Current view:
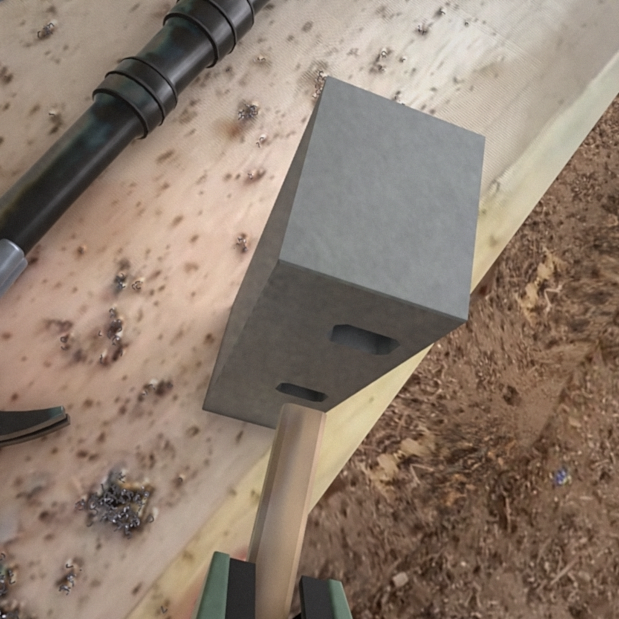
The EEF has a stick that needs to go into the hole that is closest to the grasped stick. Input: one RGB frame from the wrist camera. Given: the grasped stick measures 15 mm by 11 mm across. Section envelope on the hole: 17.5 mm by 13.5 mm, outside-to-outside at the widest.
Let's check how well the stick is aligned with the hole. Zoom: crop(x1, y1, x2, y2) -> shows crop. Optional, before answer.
crop(140, 340, 410, 610)
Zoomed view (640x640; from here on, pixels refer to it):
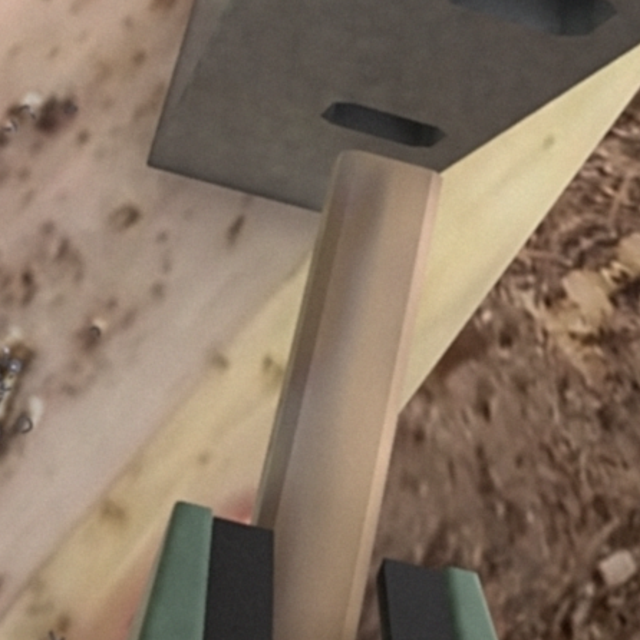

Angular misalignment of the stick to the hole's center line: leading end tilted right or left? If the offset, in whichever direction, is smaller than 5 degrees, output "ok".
ok

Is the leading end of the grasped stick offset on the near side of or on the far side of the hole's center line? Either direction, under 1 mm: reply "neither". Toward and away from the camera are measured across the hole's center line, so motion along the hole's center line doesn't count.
neither

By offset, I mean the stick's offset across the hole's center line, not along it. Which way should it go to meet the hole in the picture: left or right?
Left

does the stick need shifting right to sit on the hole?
no

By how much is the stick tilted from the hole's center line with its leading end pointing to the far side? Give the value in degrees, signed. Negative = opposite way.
4

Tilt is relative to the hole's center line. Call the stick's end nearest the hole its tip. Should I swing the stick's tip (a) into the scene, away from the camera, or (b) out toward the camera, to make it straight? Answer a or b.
b

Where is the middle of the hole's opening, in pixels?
[383, 125]

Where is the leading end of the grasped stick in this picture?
[387, 170]

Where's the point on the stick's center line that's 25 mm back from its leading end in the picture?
[350, 344]

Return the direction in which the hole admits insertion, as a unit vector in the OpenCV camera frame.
[0.20, -0.89, 0.41]

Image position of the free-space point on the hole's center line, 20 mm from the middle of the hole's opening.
[353, 260]

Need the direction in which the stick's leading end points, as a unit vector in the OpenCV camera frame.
[0.20, -0.86, 0.47]

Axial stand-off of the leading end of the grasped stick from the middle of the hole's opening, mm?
6.4 mm

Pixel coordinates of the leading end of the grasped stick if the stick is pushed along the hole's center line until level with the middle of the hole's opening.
[396, 128]
